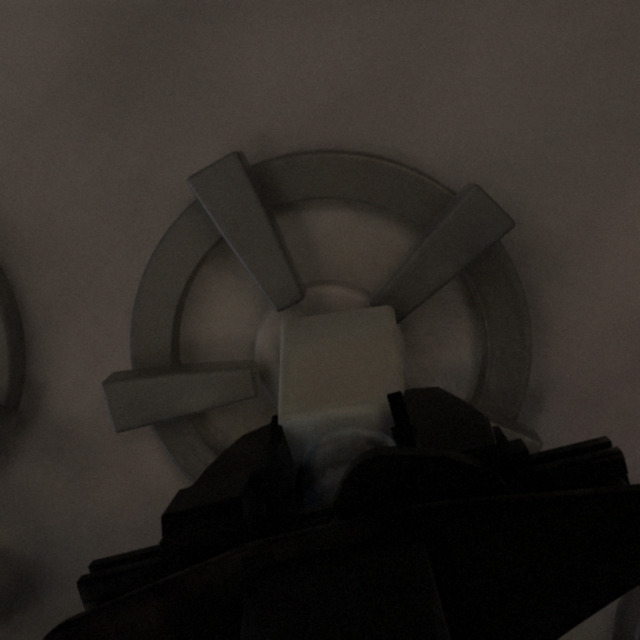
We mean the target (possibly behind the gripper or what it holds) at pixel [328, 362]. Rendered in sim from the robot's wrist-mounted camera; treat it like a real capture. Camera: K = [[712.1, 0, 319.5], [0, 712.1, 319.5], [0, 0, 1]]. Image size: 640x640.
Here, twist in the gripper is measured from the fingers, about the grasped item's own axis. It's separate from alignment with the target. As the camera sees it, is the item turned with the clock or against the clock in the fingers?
with
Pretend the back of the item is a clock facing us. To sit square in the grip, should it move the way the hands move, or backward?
It should move backward, 7°.
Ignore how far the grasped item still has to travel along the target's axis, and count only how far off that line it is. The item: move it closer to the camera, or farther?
Farther
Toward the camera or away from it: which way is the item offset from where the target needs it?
Toward
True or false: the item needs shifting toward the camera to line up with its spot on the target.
False
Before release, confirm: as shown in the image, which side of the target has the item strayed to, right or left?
Right
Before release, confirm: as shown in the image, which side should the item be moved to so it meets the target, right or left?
Left
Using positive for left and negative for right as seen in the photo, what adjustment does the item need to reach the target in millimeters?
+5 mm
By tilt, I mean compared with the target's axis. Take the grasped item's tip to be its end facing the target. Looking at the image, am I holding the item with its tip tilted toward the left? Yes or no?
Yes
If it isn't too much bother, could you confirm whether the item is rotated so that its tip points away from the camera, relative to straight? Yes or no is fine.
No
